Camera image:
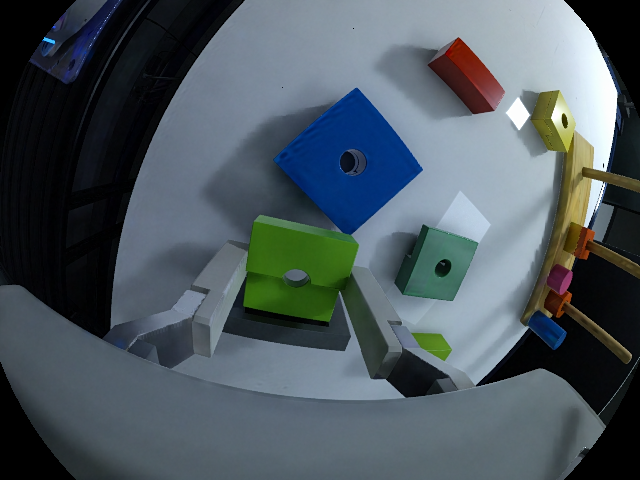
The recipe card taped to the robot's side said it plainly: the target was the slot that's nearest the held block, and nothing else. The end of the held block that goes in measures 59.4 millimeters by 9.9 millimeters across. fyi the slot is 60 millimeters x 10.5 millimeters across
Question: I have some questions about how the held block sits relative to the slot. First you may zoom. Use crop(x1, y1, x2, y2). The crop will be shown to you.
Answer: crop(220, 190, 380, 350)
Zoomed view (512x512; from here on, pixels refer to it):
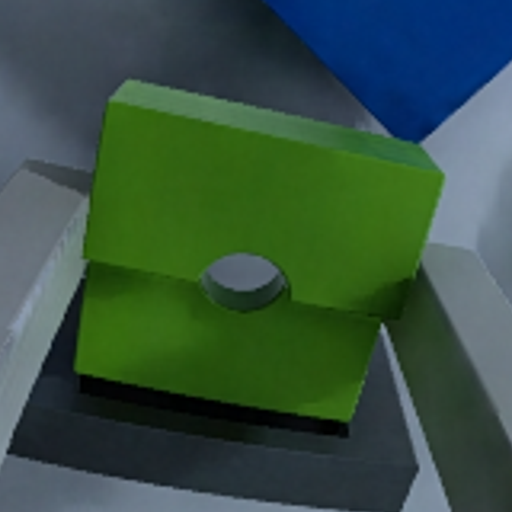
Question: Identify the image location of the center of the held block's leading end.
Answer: (214, 387)
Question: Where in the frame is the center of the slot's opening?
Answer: (213, 403)
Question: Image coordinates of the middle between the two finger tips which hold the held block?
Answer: (246, 243)
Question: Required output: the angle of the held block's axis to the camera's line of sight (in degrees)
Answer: 56.7°
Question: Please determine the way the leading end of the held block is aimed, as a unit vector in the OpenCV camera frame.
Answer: [-0.24, 0.94, 0.25]
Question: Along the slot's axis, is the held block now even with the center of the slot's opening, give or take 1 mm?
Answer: no
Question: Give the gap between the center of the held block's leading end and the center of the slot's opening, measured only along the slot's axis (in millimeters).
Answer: 4 mm
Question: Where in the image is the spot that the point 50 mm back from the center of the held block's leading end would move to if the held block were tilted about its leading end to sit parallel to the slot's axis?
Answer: (260, 171)
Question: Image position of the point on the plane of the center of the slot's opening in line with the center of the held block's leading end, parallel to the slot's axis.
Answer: (211, 402)
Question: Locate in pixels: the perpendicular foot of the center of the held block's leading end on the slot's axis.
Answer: (216, 388)
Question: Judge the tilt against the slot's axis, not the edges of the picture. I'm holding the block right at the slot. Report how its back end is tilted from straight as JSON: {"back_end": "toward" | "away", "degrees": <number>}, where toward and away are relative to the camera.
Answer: {"back_end": "away", "degrees": 2.9}
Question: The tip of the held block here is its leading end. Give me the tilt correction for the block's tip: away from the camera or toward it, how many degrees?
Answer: Away from the camera, 2.9°
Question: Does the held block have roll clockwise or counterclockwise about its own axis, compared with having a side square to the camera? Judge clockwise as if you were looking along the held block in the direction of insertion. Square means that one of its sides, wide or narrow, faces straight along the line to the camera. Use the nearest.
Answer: counterclockwise
